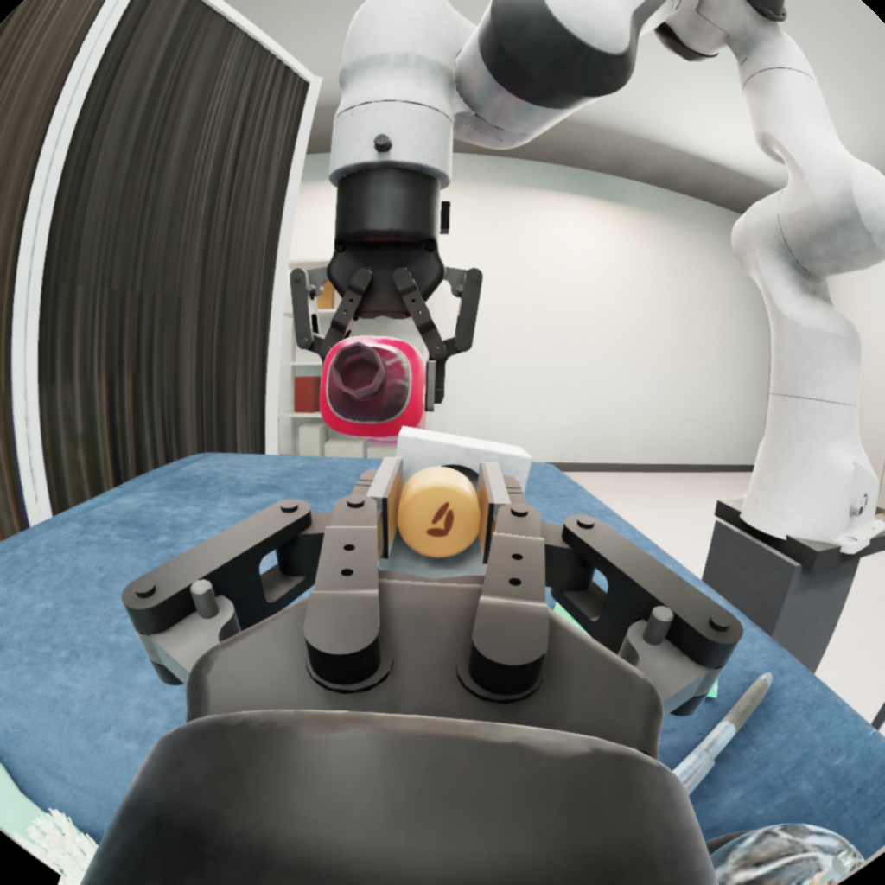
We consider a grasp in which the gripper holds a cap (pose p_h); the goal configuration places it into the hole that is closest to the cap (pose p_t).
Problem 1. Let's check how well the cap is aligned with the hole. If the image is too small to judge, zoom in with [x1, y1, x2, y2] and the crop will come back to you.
[310, 380, 510, 580]
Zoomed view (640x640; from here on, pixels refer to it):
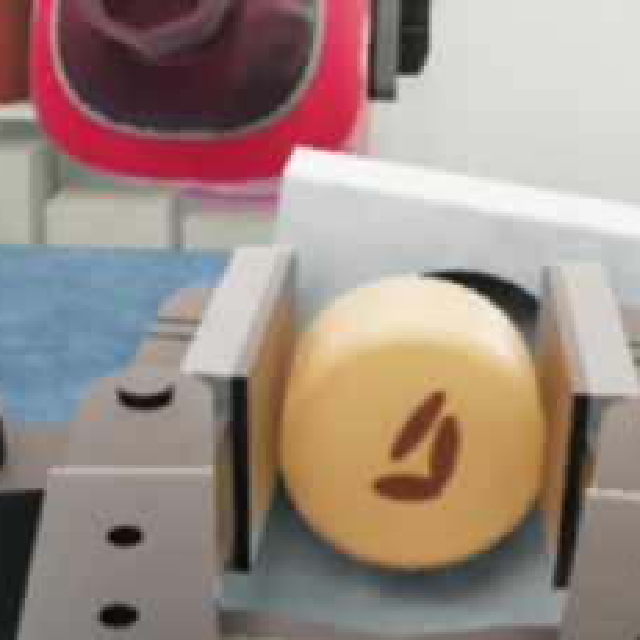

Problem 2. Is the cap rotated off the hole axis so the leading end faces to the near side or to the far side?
Near side

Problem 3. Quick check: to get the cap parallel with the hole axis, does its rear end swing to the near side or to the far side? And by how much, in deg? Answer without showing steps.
Near side, 5 deg

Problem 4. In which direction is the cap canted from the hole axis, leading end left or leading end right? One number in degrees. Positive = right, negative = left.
1

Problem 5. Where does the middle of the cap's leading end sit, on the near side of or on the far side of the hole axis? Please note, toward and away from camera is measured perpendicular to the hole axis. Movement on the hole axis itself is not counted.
Near side

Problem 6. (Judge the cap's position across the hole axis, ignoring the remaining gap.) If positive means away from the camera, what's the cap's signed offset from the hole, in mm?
-2 mm
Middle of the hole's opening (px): [454, 391]
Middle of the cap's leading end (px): [411, 393]
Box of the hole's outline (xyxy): [329, 270, 578, 506]
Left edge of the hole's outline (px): [330, 403]
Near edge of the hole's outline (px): [443, 270]
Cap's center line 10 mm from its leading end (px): [412, 427]
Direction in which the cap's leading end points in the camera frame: [-0.02, -0.26, 0.97]
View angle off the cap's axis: 23 deg
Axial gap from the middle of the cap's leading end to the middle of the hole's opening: 6 mm
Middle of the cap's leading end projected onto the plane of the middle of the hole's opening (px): [410, 377]
